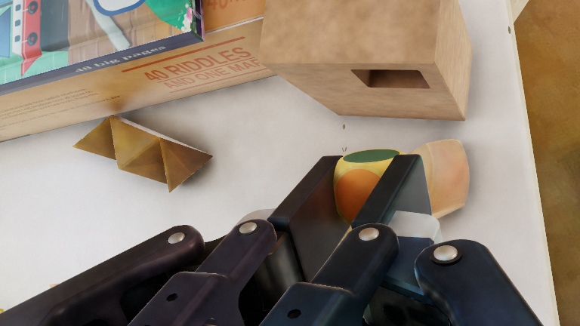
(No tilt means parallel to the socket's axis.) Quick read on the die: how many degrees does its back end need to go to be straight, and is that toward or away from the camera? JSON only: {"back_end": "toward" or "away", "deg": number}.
{"back_end": "toward", "deg": 20}
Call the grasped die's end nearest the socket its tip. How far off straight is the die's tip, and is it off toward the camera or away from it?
20°, toward the camera
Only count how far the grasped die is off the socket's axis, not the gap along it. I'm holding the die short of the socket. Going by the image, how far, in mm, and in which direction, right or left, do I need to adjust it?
3.5 mm, right
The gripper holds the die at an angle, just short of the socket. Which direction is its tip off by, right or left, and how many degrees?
Left, 12 degrees
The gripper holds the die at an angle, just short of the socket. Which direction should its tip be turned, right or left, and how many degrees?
Right, 12 degrees
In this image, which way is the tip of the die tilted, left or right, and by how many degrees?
Left, 12 degrees
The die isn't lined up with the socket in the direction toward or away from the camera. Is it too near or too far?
Too near
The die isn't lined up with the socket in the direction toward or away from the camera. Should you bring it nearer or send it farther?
Farther
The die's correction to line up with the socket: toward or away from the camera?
Away
